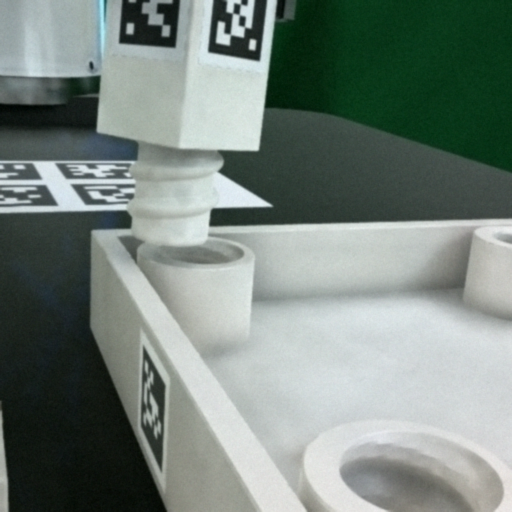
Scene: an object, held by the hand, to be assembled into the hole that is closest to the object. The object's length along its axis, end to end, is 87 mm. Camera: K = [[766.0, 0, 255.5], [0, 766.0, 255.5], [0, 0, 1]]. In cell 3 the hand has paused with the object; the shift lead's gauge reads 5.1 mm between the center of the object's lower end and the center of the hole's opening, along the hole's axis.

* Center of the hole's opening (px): (201, 251)
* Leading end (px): (169, 239)
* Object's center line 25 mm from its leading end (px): (178, 144)
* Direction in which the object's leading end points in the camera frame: [-0.12, 0.97, 0.21]
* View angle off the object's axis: 79°
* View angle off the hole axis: 73°
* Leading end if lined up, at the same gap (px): (201, 233)
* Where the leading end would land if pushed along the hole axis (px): (168, 257)
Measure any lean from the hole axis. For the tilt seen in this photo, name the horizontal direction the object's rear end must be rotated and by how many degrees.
Left, 3°
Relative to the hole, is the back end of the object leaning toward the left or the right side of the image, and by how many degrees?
Toward the right side, 3 degrees
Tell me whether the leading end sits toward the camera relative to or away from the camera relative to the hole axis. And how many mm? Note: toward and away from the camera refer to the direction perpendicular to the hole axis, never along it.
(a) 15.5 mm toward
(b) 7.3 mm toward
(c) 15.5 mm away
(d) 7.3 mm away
b
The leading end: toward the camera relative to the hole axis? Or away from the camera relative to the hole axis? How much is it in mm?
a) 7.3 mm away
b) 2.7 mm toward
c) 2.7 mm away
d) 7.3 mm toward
d
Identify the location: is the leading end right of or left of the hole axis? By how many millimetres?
Left, 8.8 mm
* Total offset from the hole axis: 11.4 mm
